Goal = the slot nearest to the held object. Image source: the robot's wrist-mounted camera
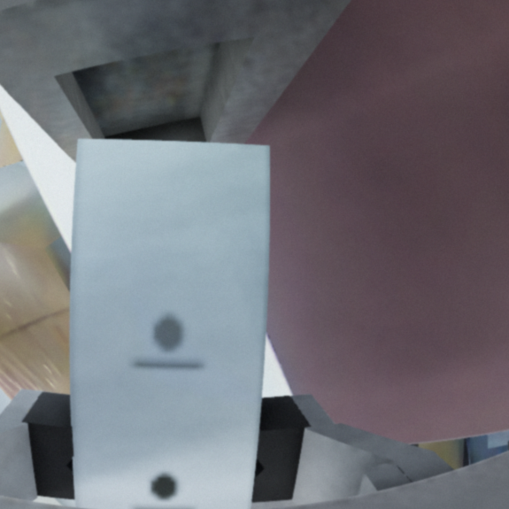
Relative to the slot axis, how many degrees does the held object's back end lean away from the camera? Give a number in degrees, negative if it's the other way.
0
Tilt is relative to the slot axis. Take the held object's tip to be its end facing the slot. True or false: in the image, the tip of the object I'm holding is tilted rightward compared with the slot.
True
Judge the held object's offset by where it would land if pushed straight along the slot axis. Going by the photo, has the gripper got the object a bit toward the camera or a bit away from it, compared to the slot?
A bit away from the camera, 2 mm.
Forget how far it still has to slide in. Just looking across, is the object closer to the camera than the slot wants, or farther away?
farther away
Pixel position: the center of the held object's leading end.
(170, 178)
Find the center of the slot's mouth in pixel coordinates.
(157, 122)
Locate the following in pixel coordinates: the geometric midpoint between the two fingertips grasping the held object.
(165, 424)
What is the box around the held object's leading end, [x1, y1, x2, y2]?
[77, 138, 269, 198]
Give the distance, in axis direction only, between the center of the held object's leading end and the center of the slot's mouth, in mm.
15 mm
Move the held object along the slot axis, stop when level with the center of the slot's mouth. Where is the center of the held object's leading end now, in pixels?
(158, 125)
